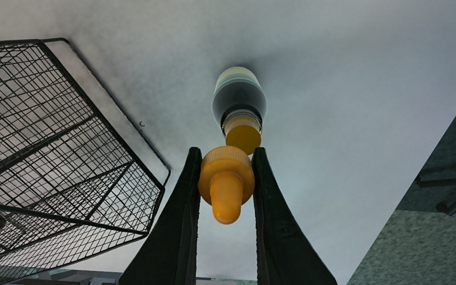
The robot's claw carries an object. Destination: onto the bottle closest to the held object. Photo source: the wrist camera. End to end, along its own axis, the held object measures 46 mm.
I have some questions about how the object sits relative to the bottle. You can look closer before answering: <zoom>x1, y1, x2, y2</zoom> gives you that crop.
<zoom>120, 80, 310, 270</zoom>
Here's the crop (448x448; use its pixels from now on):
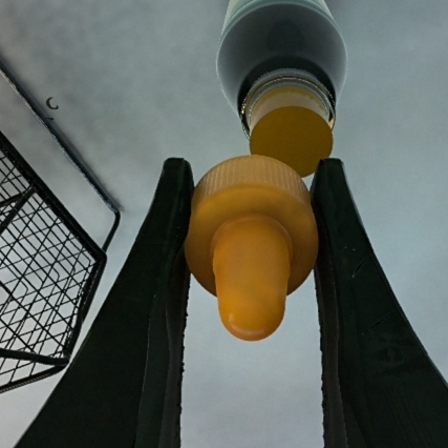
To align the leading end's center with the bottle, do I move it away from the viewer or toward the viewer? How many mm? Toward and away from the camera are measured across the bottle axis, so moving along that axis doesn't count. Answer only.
Toward, 4 mm
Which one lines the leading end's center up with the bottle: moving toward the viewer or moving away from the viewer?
Toward
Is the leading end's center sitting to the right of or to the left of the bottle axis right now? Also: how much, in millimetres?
Left, 12 mm
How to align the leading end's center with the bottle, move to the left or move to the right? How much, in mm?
Right, 12 mm
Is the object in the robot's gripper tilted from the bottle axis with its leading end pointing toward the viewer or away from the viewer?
Away
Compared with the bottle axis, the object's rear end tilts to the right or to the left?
Right
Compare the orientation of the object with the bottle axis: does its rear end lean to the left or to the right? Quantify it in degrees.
Right, 2 degrees
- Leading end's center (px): (251, 213)
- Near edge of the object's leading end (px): (246, 154)
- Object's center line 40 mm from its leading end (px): (253, 304)
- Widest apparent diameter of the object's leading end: 124 px
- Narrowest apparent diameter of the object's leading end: 113 px
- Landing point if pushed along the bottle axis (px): (252, 156)
